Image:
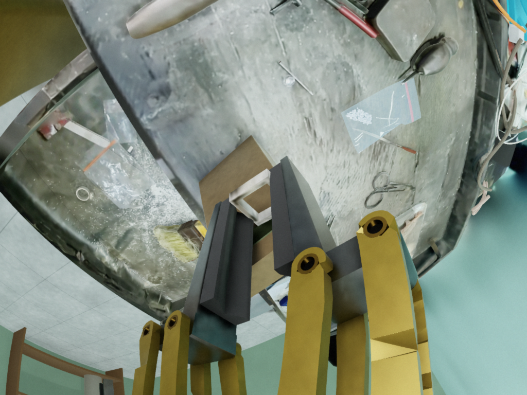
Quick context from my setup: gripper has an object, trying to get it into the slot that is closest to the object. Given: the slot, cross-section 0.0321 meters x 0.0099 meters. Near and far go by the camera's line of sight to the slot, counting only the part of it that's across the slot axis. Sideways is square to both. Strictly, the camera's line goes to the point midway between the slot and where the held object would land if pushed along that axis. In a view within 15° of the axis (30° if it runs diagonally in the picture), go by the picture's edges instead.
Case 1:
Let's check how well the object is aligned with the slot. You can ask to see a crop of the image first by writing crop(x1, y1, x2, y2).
crop(220, 150, 340, 270)
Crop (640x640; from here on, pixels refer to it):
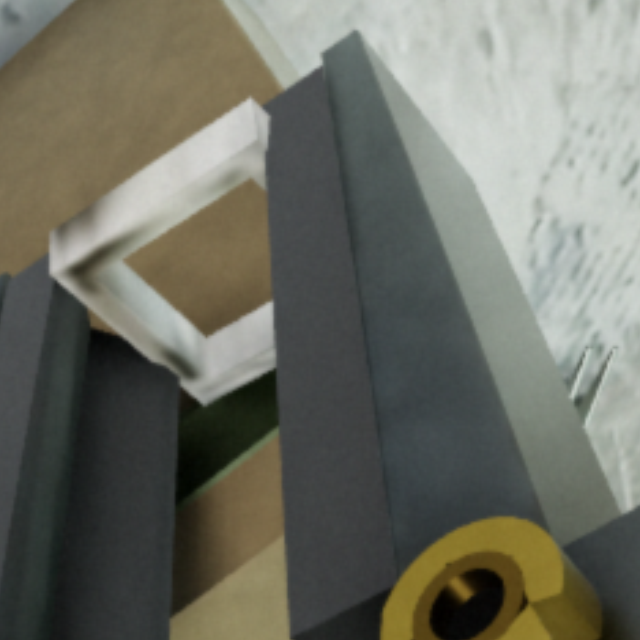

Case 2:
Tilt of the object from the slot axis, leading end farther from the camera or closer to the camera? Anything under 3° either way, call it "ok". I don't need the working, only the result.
ok

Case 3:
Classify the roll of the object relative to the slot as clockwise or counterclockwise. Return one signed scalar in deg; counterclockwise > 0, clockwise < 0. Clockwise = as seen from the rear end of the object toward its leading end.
-15

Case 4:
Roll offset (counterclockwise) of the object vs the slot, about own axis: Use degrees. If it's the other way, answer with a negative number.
-15

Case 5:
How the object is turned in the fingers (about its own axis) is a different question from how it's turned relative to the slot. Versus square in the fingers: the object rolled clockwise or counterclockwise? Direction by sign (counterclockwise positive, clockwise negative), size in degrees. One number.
-5

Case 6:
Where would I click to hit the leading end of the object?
(302,330)

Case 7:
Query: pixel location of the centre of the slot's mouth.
(224,426)

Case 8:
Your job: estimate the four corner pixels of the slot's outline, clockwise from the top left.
(107,480), (320,308), (353,366), (128,542)

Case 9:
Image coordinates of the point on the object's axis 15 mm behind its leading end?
(219,262)

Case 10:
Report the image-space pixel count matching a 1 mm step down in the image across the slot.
9.1

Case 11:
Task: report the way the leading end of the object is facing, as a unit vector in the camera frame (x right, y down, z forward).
[0.60, 0.51, 0.62]

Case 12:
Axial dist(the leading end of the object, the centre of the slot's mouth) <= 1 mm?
Yes

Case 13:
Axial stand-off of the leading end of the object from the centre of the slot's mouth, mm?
0.5 mm

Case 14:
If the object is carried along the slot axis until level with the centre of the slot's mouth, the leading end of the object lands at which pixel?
(304,332)
